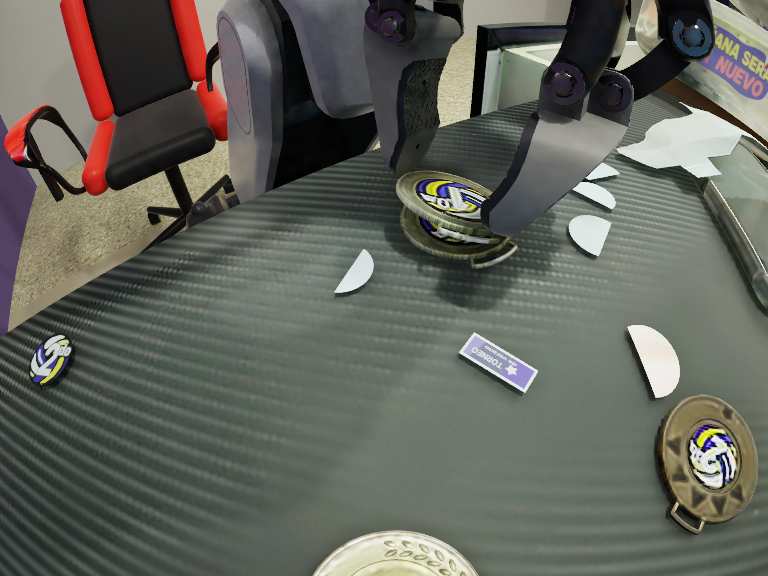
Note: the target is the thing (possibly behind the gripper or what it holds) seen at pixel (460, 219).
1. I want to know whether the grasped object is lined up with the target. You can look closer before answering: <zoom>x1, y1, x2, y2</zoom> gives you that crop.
<zoom>310, 150, 570, 410</zoom>
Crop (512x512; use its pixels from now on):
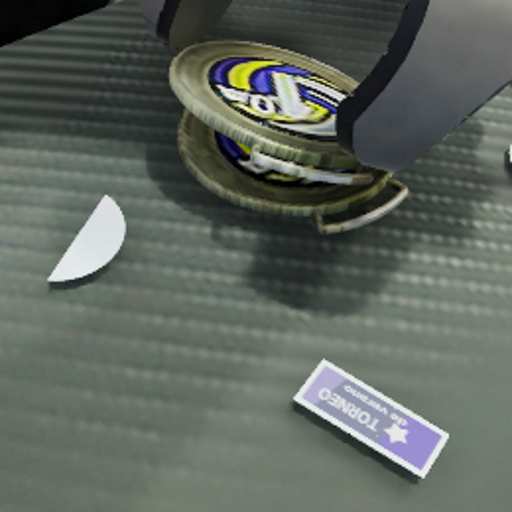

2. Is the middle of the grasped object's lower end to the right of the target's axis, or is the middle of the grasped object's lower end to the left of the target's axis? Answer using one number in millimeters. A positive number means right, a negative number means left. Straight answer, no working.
-2.2

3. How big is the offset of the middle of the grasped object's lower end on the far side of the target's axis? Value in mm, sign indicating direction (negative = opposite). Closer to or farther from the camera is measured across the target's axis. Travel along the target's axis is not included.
-4.9

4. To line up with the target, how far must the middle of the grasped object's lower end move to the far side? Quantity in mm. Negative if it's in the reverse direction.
+4.9

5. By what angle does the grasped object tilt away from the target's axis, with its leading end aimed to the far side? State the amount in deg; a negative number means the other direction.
-12.4
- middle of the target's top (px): (296, 137)
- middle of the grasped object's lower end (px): (286, 109)
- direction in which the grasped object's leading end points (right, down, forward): [-0.21, 0.75, 0.62]
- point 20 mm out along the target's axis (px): (307, 41)
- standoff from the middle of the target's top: 9.6 mm
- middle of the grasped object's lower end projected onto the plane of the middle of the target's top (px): (282, 153)
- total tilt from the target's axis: 17.1 deg
